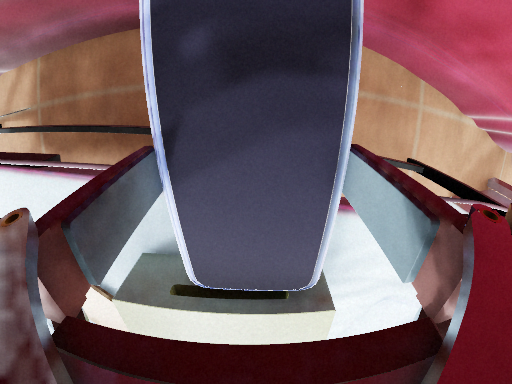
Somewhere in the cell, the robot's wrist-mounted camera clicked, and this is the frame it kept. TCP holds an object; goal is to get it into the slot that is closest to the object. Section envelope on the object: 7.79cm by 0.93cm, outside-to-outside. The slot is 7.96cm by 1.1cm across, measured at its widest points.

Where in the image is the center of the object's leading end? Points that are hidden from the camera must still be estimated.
(253, 286)
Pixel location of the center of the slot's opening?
(227, 292)
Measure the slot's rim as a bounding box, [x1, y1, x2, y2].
[169, 284, 288, 299]
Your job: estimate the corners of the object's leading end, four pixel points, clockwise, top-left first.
(202, 278), (305, 280), (306, 291), (200, 288)
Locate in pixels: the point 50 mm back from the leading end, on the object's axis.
(251, 225)
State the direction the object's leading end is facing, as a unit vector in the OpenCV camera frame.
[0.00, 0.85, 0.53]
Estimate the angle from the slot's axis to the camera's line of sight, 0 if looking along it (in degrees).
44 deg
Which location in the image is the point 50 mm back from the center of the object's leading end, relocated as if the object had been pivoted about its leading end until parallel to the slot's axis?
(251, 214)
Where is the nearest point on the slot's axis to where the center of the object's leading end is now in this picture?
(226, 282)
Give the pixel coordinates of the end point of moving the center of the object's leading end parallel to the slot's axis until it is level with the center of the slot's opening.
(253, 296)
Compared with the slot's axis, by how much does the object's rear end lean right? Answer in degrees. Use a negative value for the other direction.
0
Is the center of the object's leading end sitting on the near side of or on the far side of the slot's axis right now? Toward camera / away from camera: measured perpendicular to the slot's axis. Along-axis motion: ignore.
Near side
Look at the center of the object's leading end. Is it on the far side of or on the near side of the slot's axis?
Near side
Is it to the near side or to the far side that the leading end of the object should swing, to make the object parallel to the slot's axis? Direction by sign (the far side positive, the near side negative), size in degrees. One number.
-11
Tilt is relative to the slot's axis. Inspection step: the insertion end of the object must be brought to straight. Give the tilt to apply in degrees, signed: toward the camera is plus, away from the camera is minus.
11°
